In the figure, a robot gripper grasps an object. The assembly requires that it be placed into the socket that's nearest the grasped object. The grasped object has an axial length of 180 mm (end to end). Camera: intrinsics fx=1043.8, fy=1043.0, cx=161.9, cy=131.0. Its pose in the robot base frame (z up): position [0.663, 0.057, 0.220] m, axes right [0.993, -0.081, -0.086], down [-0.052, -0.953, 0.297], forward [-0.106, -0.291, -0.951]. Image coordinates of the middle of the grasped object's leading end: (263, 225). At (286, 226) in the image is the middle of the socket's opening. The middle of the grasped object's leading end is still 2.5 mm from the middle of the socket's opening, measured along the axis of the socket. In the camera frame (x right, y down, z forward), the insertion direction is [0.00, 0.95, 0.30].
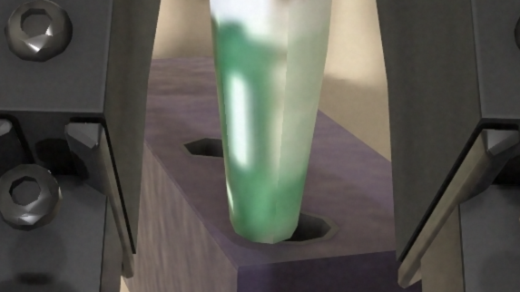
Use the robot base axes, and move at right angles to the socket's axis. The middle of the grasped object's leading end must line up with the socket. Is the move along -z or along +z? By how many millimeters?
6 mm -z

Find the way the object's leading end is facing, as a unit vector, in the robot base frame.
[-0.06, -0.92, -0.40]

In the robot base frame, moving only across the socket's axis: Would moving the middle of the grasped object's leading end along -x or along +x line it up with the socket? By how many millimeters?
3 mm +x

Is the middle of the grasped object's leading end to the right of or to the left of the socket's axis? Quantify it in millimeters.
3 mm left

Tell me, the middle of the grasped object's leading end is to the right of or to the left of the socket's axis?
Left

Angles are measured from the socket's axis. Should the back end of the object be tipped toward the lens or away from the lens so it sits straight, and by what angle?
Away from the lens, 23°

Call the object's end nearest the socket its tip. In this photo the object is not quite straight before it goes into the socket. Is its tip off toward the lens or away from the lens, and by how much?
Away from the lens, 23°

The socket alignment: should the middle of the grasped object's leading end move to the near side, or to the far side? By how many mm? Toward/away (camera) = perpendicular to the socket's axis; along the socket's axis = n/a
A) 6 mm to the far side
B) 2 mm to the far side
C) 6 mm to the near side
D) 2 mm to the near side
A

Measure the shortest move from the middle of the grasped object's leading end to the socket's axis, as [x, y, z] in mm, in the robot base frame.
[3.4, -0.3, -6.0]

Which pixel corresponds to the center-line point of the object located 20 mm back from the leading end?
(266, 114)

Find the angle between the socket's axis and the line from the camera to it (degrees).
68

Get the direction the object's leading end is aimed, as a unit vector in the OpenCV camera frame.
[0.05, 0.76, 0.65]

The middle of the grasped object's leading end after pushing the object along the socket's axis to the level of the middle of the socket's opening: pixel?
(263, 242)
